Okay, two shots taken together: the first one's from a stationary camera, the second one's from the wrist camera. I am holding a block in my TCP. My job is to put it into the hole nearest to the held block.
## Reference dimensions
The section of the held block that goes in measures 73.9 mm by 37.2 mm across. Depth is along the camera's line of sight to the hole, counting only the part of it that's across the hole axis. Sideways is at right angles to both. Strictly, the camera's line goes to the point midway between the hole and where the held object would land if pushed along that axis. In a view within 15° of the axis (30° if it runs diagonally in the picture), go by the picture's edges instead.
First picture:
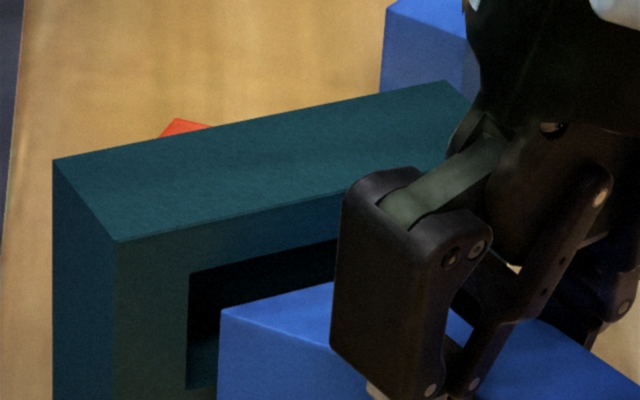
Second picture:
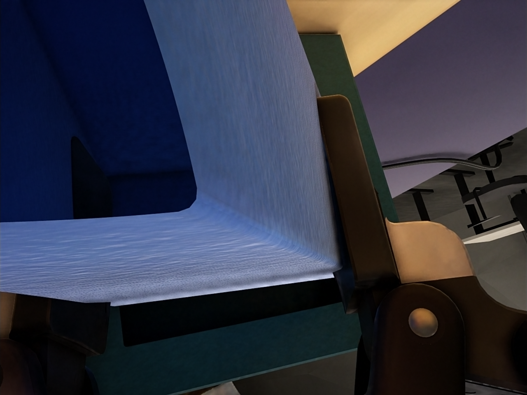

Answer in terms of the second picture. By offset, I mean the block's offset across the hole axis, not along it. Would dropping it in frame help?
Yes

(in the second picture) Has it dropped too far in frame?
No

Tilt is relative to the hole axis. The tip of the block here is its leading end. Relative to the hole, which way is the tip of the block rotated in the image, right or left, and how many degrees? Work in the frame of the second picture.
Right, 4.1 degrees

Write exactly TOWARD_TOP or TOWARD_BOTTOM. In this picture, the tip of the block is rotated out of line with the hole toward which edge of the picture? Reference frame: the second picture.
TOWARD_TOP

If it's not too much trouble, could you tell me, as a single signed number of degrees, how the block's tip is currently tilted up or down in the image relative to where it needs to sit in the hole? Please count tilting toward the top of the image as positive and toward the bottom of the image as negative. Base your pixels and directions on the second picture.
+6.9°

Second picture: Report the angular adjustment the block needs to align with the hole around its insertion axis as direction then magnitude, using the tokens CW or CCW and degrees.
CCW 3.4

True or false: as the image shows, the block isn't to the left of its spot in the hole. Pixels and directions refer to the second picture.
False
